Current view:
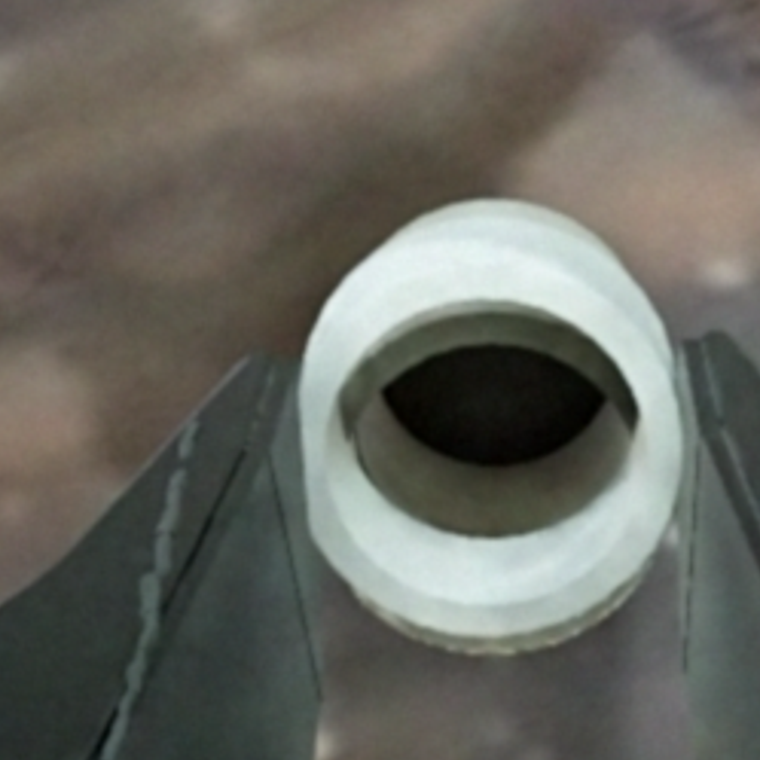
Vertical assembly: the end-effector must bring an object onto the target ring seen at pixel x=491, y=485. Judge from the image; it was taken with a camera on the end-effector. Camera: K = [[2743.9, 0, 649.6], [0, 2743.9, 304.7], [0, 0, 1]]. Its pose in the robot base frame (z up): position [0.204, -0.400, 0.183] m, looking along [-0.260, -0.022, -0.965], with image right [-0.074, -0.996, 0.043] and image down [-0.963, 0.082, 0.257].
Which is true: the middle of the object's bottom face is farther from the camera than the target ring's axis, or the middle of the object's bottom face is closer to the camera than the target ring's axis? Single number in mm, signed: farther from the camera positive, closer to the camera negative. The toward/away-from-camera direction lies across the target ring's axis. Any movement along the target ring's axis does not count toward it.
-6.0
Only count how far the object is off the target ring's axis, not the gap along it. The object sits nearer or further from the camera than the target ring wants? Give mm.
Nearer, 6.0 mm.
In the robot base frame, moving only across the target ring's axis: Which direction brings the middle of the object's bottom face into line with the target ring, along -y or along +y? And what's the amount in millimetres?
+y, 0.5 mm
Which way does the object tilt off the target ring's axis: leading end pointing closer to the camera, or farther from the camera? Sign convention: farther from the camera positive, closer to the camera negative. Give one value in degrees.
0
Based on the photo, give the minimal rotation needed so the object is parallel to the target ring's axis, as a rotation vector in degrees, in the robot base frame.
[0, 0, 0]
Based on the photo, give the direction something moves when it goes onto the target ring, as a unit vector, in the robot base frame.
[0.00, 0.00, -1.00]
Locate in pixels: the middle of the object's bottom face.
(489, 397)
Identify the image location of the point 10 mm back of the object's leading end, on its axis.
(486, 453)
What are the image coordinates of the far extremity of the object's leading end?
(482, 573)
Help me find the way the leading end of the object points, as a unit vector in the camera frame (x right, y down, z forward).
[-0.04, -0.26, 0.96]
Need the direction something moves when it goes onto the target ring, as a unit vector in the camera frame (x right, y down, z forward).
[-0.04, -0.26, 0.97]
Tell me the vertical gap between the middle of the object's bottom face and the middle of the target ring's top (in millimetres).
2.3 mm
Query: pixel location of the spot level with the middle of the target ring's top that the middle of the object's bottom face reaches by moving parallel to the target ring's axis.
(490, 386)
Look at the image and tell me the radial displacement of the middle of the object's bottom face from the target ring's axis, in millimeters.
6.0 mm
